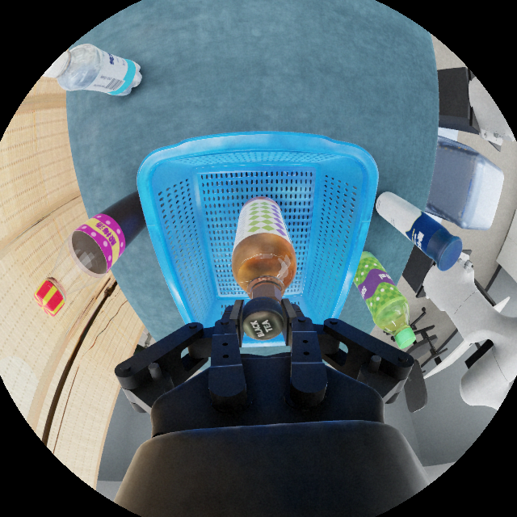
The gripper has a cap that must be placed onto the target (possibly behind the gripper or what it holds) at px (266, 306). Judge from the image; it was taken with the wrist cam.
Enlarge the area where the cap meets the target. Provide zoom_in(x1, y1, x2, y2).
zoom_in(210, 270, 310, 370)
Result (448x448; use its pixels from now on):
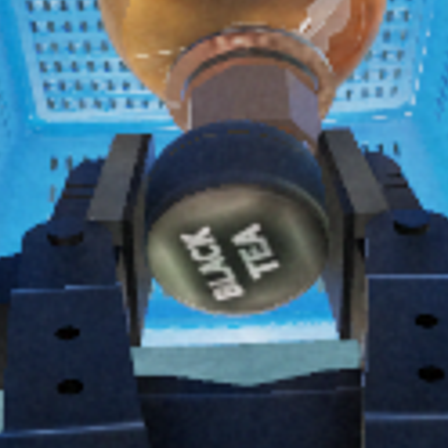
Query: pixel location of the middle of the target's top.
(254, 164)
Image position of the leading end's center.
(234, 192)
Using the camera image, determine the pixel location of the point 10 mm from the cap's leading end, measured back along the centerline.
(236, 230)
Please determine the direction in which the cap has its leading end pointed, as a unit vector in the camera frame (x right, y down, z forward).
[-0.01, -0.39, 0.92]
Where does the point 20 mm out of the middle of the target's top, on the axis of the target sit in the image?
(260, 258)
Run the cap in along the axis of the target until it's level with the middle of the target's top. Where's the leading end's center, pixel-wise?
(233, 166)
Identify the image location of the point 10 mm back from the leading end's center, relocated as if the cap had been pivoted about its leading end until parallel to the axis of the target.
(236, 239)
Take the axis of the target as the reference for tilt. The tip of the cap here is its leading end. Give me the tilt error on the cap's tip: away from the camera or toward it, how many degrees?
Away from the camera, 11.9°
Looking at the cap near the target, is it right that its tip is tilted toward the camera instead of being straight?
No
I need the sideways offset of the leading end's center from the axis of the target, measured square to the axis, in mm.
3.6
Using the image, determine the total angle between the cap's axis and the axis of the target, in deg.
11.9
